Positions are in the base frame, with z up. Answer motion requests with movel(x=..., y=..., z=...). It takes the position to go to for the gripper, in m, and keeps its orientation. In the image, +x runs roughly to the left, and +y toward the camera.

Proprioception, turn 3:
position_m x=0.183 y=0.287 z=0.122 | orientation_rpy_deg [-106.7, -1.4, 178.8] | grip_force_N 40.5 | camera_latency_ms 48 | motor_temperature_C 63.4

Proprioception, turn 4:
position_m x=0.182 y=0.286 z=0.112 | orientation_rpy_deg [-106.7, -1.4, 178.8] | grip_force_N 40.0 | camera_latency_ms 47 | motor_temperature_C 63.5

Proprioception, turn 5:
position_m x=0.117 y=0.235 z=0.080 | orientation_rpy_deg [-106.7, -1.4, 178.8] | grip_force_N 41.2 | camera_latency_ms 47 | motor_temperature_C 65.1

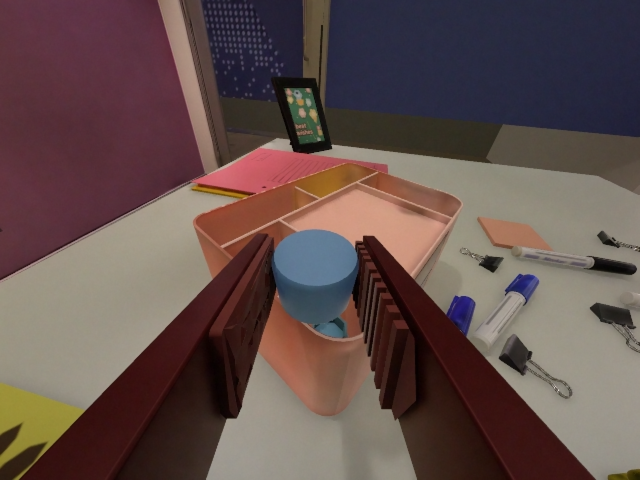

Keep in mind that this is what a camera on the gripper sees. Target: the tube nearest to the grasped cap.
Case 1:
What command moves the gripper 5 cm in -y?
movel(x=0.117, y=0.185, z=0.080)

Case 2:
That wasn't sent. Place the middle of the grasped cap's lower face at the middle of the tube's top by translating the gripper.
movel(x=0.107, y=0.223, z=0.036)

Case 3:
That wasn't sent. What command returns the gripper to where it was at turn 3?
movel(x=0.183, y=0.287, z=0.122)
